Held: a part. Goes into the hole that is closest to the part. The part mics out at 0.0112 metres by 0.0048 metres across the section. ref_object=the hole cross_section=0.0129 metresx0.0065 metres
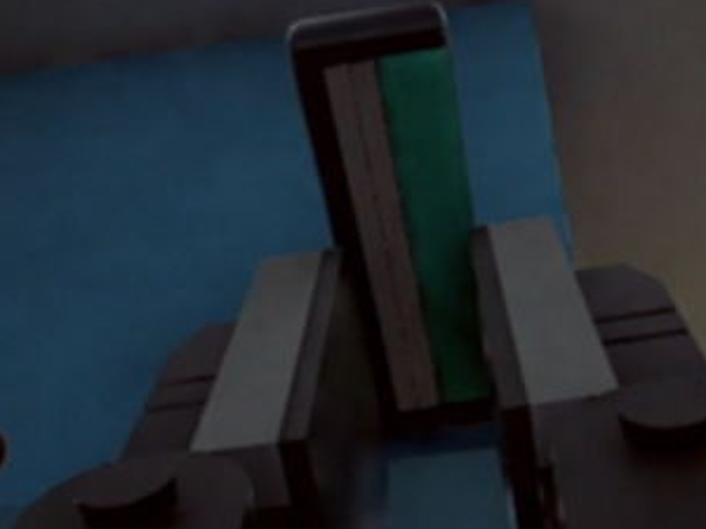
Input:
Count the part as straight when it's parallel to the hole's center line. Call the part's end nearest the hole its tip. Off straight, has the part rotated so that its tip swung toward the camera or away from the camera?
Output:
Toward the camera
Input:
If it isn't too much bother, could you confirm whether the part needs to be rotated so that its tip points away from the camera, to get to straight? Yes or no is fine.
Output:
Yes
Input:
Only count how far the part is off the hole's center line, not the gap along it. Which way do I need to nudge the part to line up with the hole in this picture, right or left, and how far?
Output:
Right, 2.6 mm
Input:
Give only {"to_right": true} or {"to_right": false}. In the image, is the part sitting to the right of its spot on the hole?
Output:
{"to_right": false}
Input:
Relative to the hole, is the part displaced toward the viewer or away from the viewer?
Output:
Toward the viewer
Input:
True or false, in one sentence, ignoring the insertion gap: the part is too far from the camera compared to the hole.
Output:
False, it is not too far from the camera.
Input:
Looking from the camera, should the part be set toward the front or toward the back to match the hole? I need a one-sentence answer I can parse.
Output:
It should be set toward the back.
